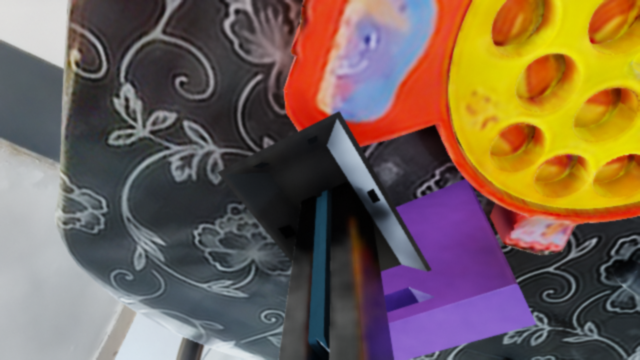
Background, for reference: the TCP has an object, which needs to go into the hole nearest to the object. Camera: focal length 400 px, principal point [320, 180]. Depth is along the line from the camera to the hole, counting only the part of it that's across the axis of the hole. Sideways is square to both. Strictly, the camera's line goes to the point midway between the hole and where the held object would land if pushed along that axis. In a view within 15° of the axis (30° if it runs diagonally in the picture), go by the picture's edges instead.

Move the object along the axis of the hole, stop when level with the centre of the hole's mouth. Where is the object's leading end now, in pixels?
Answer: [404, 318]
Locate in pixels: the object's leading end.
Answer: [376, 279]
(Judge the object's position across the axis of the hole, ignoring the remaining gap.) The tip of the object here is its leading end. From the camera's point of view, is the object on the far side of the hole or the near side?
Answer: The near side
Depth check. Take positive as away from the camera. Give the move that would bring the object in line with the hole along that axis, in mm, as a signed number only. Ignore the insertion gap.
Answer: +11.6
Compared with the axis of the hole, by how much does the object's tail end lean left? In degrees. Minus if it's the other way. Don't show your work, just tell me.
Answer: -1
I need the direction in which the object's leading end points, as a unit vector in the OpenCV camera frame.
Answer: [0.50, 0.73, 0.46]
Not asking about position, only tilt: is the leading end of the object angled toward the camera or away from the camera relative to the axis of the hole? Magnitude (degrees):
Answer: 1° toward
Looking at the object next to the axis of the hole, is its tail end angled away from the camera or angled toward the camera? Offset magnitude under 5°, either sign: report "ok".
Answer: ok
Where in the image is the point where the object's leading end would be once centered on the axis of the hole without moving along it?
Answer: [358, 266]
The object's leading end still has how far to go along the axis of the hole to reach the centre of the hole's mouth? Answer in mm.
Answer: 25.6 mm
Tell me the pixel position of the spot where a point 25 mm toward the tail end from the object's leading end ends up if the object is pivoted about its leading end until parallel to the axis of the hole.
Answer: [343, 235]
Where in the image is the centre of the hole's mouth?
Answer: [386, 303]
